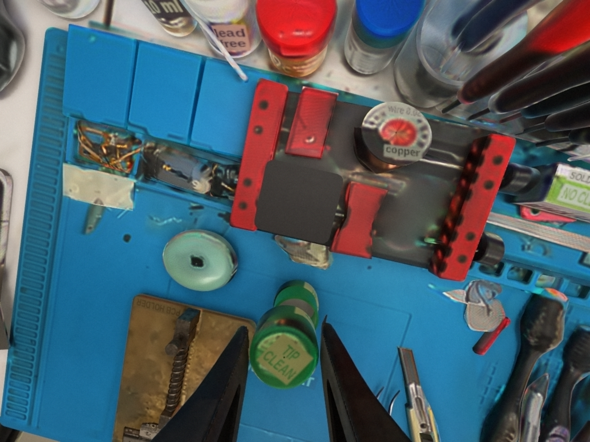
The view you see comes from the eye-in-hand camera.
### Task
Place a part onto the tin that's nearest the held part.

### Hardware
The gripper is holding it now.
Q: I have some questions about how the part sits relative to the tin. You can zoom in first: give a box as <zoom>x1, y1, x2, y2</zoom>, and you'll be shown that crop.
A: <zoom>240, 280, 340, 380</zoom>
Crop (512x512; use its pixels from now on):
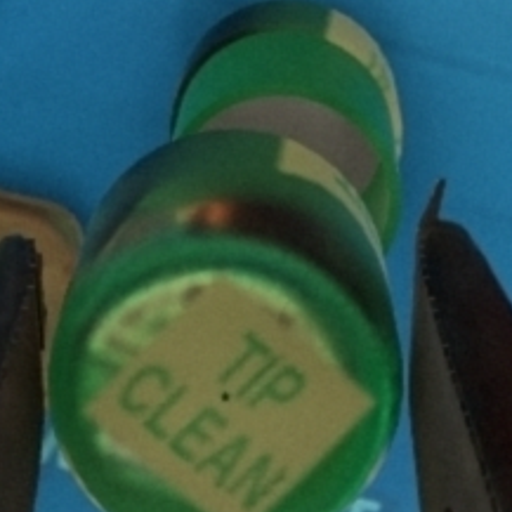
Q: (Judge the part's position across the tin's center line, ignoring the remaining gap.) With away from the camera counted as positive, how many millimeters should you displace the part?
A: -1.0 mm
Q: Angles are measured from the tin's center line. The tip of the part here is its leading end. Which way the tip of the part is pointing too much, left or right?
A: It points too much to the left.
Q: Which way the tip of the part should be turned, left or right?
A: It should be turned to the right.
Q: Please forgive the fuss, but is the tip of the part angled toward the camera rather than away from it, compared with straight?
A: No
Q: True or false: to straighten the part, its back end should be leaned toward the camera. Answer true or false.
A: false
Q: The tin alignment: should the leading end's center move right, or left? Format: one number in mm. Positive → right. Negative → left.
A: 4.2
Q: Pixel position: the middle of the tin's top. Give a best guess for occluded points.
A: [280, 198]
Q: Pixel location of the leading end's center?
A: [230, 281]
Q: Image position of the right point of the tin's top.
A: [402, 212]
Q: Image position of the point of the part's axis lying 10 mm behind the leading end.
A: [227, 344]
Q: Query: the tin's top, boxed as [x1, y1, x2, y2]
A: [160, 83, 402, 312]
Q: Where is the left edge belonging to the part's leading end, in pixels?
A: [76, 268]
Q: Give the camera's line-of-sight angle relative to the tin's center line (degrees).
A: 31
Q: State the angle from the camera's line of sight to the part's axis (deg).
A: 29
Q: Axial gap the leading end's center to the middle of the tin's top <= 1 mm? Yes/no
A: No
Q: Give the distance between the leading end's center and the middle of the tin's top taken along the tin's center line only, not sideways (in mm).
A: 13.4
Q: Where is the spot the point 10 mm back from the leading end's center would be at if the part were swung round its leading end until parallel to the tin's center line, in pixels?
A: [221, 355]
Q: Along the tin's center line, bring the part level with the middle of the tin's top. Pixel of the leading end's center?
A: [241, 203]
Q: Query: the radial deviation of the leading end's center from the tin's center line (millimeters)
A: 4.3
